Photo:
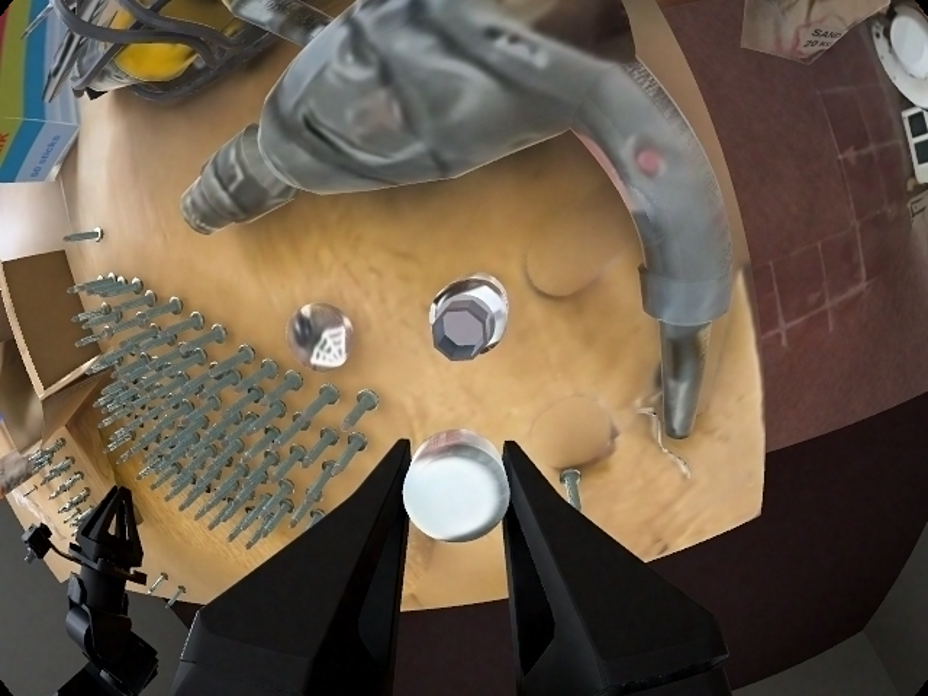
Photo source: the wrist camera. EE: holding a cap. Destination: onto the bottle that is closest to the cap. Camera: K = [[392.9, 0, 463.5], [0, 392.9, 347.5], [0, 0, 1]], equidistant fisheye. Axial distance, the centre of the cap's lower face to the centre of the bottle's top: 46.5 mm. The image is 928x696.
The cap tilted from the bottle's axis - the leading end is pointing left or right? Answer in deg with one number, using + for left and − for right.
1

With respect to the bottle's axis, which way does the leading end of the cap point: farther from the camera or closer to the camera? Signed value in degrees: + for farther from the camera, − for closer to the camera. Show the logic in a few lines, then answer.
If it were straight, the cap would be seen about 36° from end-on
It's seen about 17° from end-on
Its tail end leans 36 - 17 = 19° closer to the camera, so its leading end points farther from the camera
=> 19

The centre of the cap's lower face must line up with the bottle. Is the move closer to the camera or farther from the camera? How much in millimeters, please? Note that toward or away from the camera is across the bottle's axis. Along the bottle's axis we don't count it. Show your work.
Leading end at [457, 474], bottle at [459, 334]
Gap along the axis ≈ 46.5 mm
Pushed straight on, it lands at [474, 406]
Its miss has a component of 63.2 px farther from the camera
Scale that way ≈ 2.45 px/mm
Offset = 63.2 / 2.45 = 25.8 mm
=> Closer, 25.8 mm

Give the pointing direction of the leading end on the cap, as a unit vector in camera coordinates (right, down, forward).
[0.00, 0.03, 1.00]

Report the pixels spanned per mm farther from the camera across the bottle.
2.6

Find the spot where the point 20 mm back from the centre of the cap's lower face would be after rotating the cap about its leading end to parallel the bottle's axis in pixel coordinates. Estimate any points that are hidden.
[445, 519]

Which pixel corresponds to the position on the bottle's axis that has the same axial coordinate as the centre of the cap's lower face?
[434, 380]
